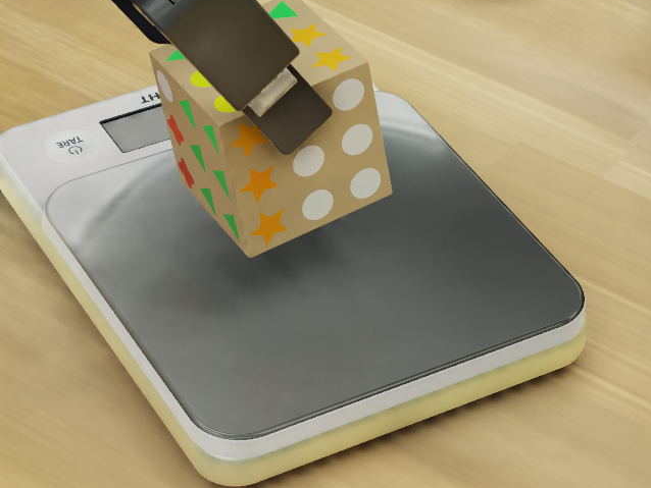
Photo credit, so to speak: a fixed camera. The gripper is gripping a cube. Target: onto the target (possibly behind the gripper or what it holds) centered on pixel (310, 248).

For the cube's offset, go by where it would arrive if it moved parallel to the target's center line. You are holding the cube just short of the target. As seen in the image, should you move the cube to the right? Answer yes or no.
Yes
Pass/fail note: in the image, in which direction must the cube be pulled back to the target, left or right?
Right
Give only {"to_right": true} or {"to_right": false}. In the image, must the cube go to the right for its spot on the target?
{"to_right": true}
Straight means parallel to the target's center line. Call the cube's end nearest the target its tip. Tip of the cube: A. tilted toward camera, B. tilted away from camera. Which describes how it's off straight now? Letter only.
A
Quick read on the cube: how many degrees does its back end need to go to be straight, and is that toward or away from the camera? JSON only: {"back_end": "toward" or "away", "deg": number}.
{"back_end": "toward", "deg": 1.9}
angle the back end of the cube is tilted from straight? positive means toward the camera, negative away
-1.9°
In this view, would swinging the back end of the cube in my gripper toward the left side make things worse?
Yes
